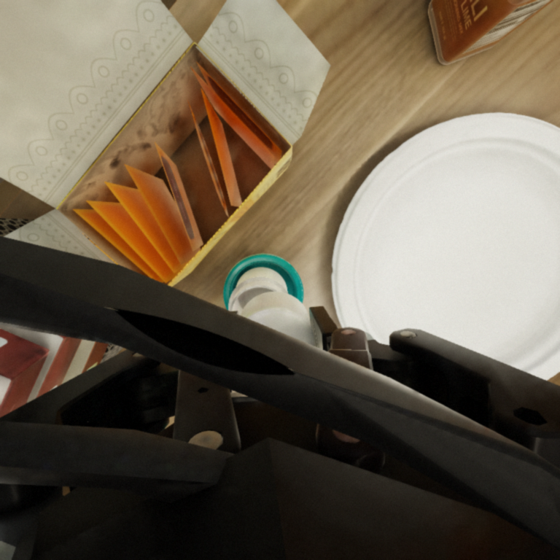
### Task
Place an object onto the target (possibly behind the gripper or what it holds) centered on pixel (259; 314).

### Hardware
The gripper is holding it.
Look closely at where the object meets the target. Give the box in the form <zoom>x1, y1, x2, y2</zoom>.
<zoom>180, 230, 350, 400</zoom>
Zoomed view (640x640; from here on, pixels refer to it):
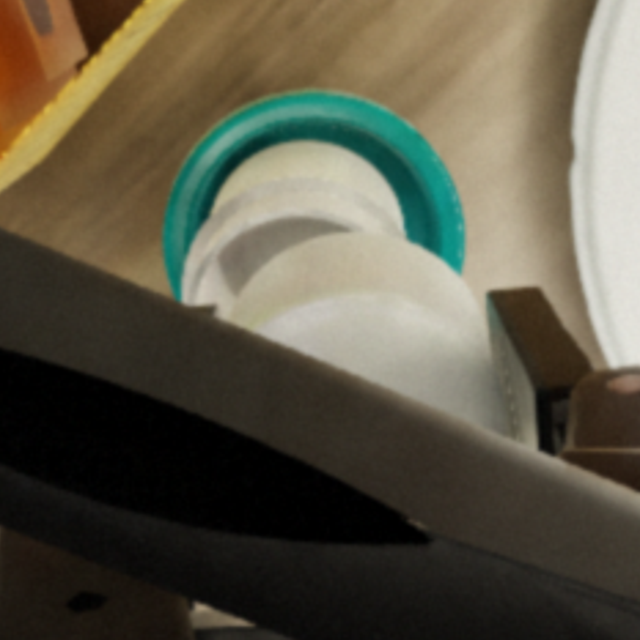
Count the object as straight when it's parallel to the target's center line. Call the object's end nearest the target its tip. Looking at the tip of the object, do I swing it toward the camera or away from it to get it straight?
Away
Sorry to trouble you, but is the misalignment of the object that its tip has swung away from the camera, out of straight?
No
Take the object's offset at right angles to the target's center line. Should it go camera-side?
Yes.
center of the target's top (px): [298, 319]
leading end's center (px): [355, 354]
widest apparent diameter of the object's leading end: 264 px
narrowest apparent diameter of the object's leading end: 238 px
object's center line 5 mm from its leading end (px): [356, 373]
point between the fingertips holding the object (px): [357, 373]
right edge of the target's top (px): [413, 325]
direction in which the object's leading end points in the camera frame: [-0.04, -0.32, 0.95]
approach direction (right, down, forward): [-0.02, -0.20, 0.98]
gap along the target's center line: 9.4 mm
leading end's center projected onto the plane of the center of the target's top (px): [354, 330]
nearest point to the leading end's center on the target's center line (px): [295, 342]
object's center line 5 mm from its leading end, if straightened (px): [355, 368]
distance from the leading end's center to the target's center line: 7.5 mm
